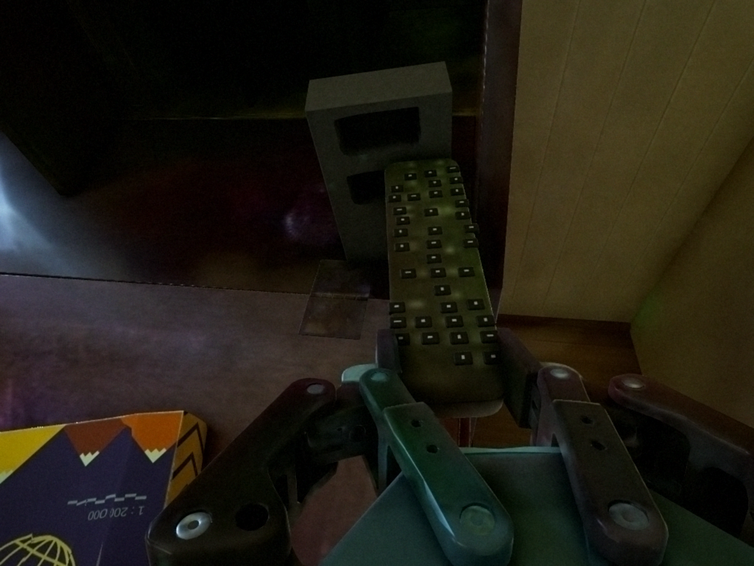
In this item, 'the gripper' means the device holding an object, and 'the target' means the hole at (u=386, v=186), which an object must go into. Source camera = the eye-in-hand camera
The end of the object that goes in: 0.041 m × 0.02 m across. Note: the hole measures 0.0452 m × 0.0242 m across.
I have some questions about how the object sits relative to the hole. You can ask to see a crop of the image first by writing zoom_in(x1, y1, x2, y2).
zoom_in(250, 60, 570, 380)
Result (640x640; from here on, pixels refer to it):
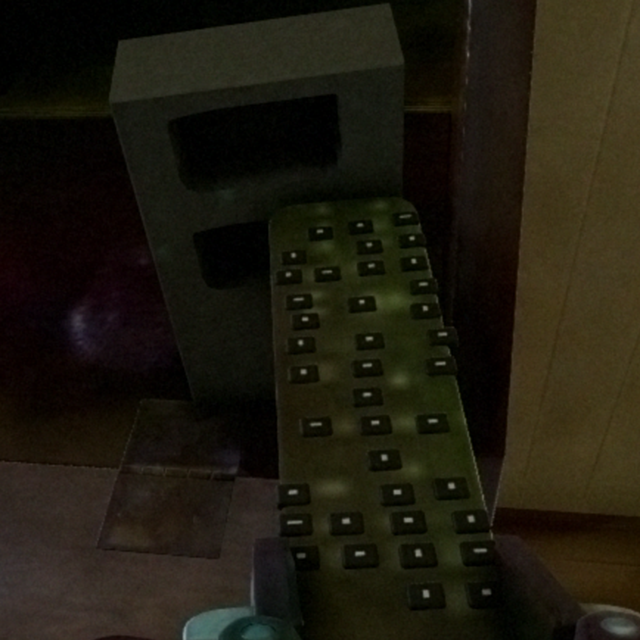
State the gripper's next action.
Shift the object 20.7 mm to the left and 9.3 mm away from the viewer. Then guide it straight in.
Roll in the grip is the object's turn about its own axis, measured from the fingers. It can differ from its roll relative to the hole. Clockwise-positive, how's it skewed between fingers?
-7°
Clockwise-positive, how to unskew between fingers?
+7°
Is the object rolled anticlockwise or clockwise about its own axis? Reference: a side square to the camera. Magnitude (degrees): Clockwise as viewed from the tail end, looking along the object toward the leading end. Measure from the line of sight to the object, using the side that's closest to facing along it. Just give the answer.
5° clockwise
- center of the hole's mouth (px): [272, 253]
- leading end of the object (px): [340, 224]
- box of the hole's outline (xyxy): [190, 211, 349, 291]
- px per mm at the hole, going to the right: 3.3
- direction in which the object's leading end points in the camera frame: [-0.02, -0.78, 0.63]
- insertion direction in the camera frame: [-0.02, -0.79, 0.62]
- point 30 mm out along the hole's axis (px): [275, 322]
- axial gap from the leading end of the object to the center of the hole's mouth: 2.1 mm
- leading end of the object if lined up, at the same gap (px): [272, 257]
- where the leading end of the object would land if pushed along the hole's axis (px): [339, 220]
